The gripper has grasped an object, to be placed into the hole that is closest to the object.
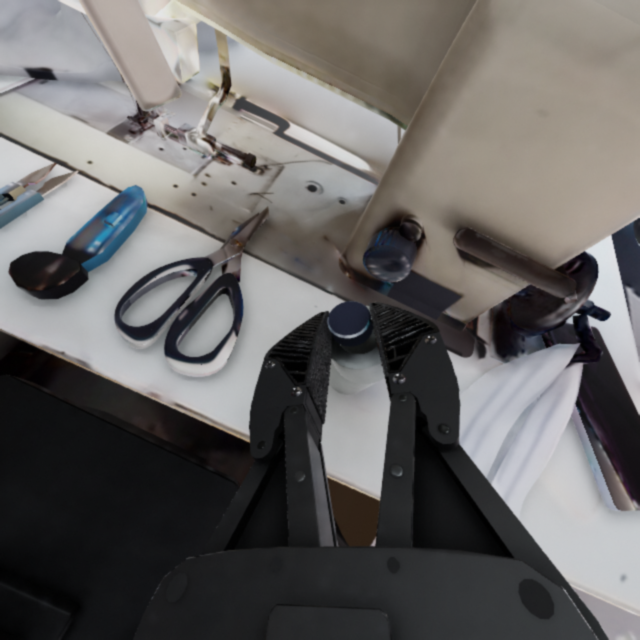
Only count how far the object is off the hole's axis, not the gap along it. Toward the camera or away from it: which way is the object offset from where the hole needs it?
Away
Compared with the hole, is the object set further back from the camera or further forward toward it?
Further back
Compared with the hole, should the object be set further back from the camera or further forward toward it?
Further forward
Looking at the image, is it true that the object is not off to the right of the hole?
Yes
